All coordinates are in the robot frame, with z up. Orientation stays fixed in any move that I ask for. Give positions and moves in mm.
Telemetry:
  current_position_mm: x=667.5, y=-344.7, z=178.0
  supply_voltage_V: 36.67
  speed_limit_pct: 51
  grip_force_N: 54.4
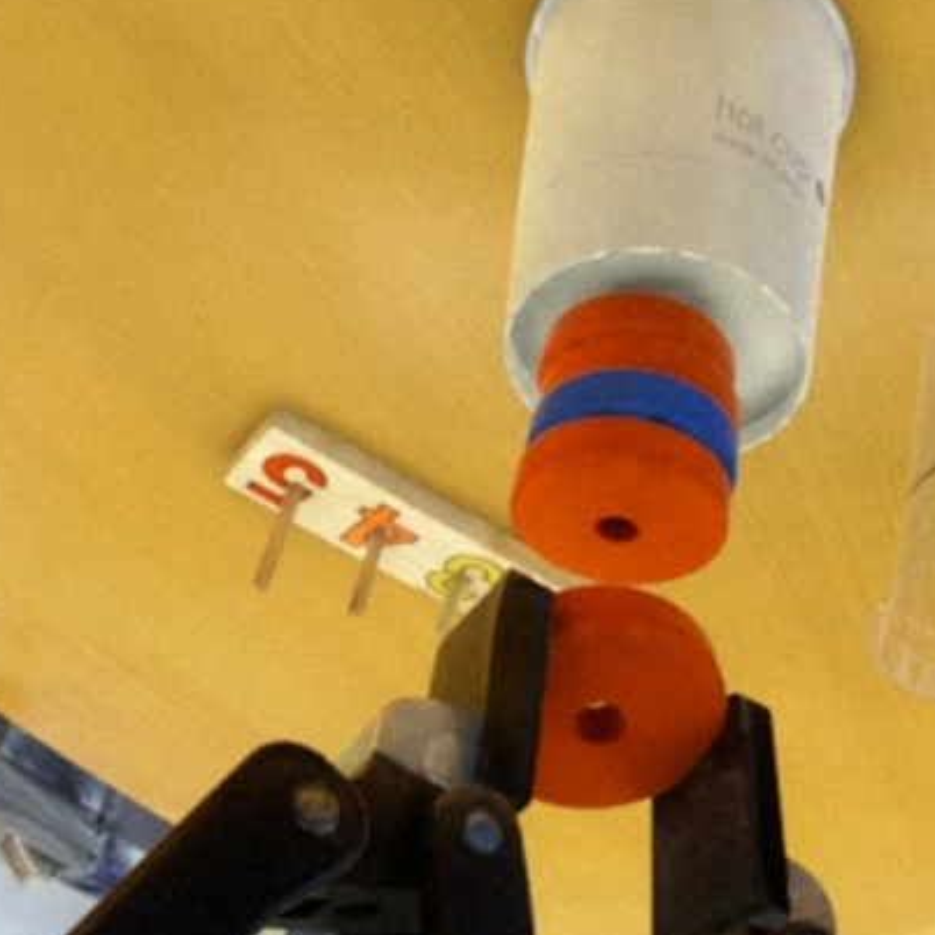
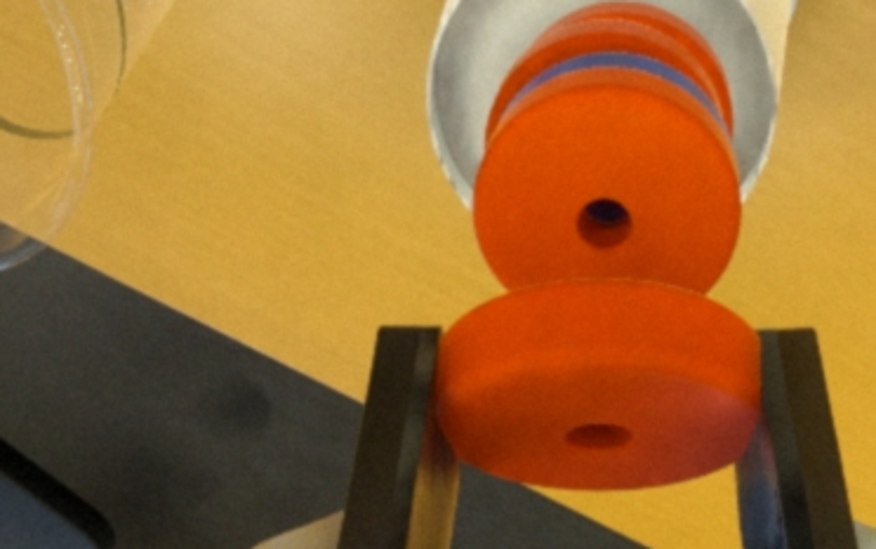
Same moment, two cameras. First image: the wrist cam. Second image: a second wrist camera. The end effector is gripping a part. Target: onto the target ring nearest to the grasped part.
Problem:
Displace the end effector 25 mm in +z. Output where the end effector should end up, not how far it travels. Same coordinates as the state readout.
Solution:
x=667.5, y=-344.7, z=203.0

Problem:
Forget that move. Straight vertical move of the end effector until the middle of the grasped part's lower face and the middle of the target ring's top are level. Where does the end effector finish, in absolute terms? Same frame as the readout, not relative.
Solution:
x=667.5, y=-344.7, z=148.2

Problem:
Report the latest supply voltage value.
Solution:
36.67 V
